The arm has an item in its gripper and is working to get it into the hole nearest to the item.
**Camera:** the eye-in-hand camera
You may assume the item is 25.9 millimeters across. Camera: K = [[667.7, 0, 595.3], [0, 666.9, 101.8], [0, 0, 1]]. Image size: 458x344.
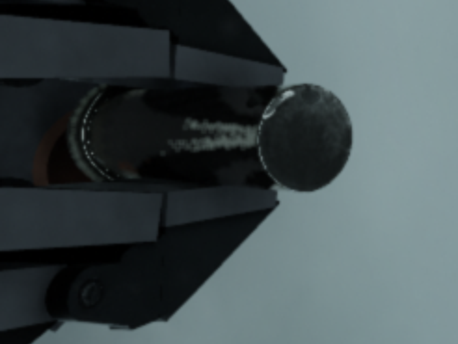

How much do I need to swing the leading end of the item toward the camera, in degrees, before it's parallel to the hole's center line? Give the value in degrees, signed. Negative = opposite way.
-1
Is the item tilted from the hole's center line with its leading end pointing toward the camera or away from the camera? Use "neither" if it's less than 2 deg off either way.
neither
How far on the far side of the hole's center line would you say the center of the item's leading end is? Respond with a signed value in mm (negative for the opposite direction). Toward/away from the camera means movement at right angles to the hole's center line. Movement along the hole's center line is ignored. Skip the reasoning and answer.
-4
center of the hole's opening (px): (114,165)
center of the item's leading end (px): (130,132)
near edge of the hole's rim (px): (47,163)
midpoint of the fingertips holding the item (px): (219,135)
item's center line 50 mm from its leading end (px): (260,136)
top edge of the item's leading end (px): (137,77)
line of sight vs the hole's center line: 23 deg
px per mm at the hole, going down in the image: 4.1
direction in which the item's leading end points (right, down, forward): [-0.86, 0.01, 0.51]
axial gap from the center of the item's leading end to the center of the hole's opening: 16 mm
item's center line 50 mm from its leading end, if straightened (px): (258,136)
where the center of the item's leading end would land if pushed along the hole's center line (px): (99,132)
